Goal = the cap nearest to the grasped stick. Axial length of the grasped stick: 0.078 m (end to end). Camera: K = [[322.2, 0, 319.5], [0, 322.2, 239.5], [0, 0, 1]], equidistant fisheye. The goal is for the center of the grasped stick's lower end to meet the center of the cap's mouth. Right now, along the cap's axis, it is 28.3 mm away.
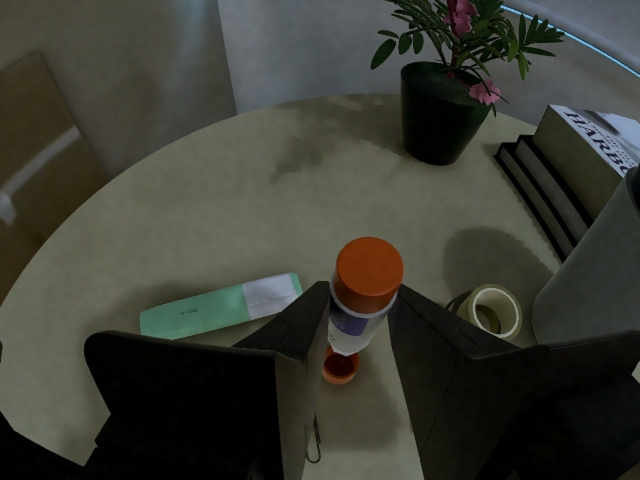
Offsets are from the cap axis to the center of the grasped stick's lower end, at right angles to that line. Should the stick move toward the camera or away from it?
toward
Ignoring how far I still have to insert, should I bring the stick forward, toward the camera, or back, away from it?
I should bring it forward.
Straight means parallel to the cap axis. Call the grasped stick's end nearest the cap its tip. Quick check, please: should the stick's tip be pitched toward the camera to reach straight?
Yes
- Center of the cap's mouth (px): (340, 360)
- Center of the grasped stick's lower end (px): (346, 339)
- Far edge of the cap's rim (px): (344, 345)
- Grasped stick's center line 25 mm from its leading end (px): (351, 324)
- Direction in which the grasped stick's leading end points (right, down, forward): [-0.01, 0.53, 0.85]
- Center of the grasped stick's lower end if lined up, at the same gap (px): (344, 346)
